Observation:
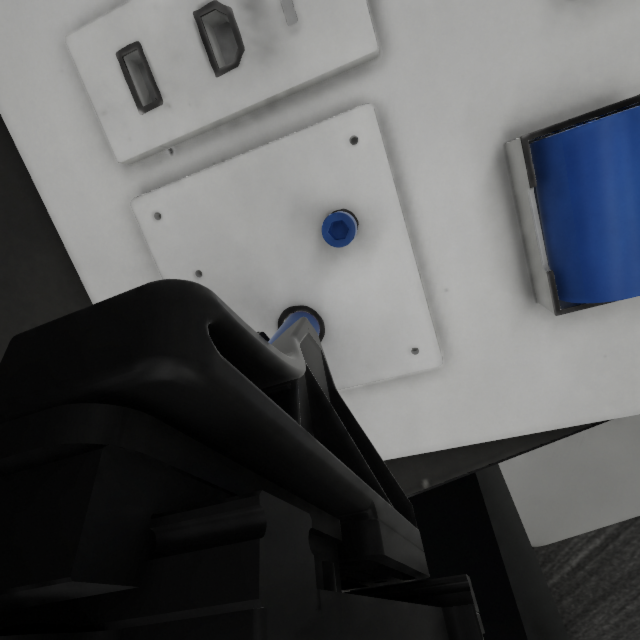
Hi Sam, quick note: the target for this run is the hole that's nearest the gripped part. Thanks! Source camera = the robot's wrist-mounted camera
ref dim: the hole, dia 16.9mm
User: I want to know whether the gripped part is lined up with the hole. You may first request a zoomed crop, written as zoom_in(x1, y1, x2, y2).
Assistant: zoom_in(260, 260, 360, 360)
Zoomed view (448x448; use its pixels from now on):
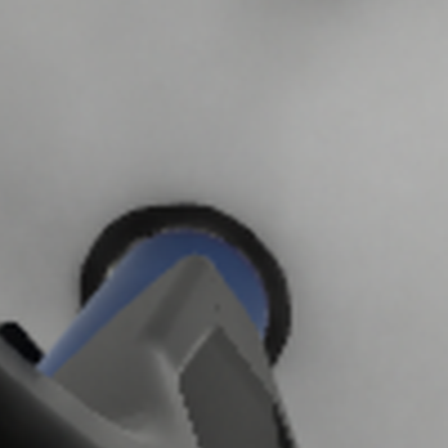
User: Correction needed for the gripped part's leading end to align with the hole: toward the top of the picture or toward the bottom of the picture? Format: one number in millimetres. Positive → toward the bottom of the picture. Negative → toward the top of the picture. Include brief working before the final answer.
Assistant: Leading end at x=188, y=307, hole at x=184, y=308
Gap along the axis ≈ 4.2 mm
Pushed straight in, it lands at x=197, y=294
Its miss has a component of 15.0 px toward the top of the picture
Scale that way ≈ 9.43 px/mm
Offset = 15.0 / 9.43 = 1.6 mm
=> 1.6
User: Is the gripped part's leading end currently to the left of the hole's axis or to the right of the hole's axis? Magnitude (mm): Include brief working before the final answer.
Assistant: Leading end at x=188, y=307, hole at x=184, y=308
Gap along the axis ≈ 4.2 mm
Pushed straight in, it lands at x=197, y=294
Its miss has a component of 12.9 px to the right
Scale that way ≈ 9.75 px/mm
Offset = 12.9 / 9.75 = 1.3 mm
=> 1.3 mm right
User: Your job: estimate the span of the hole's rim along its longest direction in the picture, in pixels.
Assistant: 170
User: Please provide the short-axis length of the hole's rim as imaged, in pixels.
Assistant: 156
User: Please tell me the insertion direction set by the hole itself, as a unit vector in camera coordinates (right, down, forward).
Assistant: [0.16, -0.30, 0.94]
